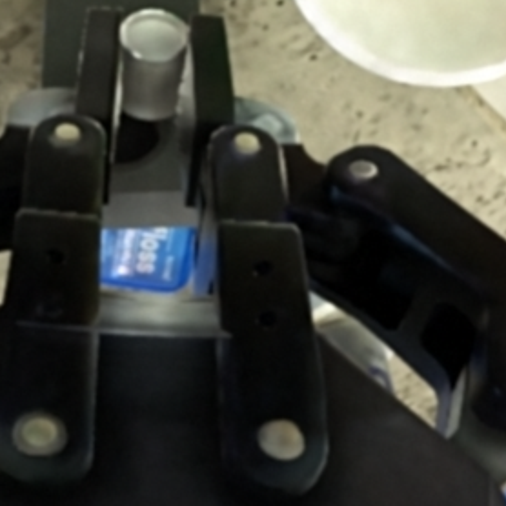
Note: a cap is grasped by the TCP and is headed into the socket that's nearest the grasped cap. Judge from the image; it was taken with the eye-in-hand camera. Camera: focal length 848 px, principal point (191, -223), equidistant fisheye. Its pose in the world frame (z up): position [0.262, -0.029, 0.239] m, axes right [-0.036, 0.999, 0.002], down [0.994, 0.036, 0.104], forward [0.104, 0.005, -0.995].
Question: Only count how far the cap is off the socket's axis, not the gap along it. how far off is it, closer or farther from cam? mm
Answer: closer, 1.4 mm

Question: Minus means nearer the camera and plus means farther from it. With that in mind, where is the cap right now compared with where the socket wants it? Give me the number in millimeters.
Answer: -1.4 mm

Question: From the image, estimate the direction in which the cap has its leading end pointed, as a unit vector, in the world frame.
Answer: [0.92, -0.06, -0.40]

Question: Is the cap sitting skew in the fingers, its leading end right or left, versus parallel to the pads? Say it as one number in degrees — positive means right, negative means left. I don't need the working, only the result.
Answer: +1.1

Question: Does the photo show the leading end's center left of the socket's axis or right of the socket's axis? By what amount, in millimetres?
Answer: right, 7.4 mm

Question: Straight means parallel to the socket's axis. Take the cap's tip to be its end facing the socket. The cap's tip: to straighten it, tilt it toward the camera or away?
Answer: Away, by 8.3°.

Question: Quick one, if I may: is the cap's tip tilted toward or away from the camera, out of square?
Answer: Toward

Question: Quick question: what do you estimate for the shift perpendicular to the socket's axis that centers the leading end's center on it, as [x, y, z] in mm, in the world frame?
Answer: [-0.4, -7.5, -0.6]

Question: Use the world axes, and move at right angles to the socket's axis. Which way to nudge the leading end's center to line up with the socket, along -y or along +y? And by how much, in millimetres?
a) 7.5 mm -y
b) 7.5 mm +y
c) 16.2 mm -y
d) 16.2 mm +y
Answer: a

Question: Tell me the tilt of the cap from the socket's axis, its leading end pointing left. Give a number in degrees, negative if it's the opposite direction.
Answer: +4.0

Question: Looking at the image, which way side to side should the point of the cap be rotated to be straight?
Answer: Right

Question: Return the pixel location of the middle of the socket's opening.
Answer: (118, 126)

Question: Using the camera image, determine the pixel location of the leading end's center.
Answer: (150, 90)

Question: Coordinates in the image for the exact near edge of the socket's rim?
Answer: (119, 164)

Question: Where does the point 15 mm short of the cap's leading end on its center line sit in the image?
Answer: (154, 43)

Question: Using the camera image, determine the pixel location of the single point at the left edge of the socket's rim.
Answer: (74, 127)

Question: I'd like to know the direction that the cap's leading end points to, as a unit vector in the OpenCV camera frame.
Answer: [-0.09, 0.87, 0.49]

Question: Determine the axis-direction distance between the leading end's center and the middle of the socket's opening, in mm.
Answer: 18.6 mm

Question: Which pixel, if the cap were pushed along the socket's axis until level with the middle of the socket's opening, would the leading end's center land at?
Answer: (150, 130)
